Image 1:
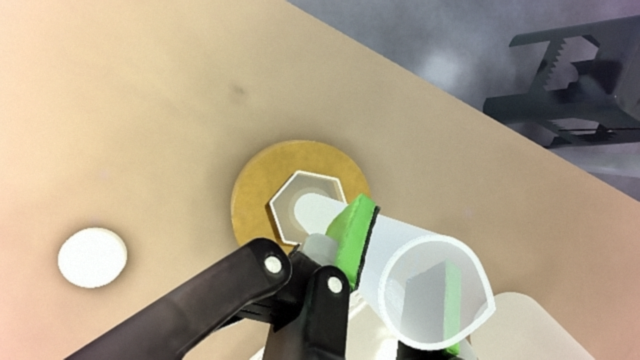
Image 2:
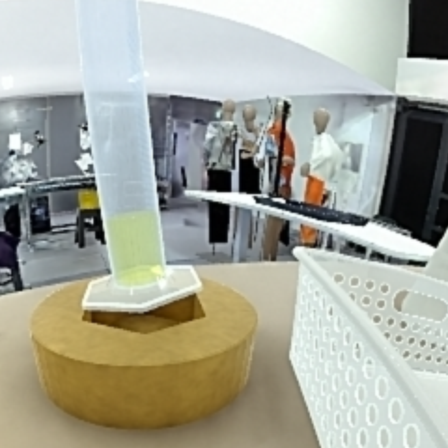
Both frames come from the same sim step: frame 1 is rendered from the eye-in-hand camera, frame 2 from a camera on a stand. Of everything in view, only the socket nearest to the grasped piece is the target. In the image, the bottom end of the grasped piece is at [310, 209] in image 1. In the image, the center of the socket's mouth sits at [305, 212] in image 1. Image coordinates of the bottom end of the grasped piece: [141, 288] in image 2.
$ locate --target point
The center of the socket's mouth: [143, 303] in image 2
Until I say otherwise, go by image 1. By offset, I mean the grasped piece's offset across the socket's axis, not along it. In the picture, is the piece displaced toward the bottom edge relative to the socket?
No
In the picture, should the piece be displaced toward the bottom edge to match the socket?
Yes
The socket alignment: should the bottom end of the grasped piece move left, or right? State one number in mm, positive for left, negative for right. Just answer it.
3.1
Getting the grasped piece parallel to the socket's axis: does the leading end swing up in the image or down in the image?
Up
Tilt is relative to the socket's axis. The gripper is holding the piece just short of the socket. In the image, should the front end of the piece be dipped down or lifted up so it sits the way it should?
up
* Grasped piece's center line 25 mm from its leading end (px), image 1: [314, 212]
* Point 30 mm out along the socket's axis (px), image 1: [313, 220]
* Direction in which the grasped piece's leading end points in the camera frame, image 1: [-0.17, -0.02, 0.99]
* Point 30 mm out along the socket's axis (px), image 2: [143, 255]
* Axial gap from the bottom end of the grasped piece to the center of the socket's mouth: 8.2 mm
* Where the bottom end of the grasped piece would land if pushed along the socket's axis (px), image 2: [141, 300]
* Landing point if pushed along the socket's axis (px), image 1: [308, 208]
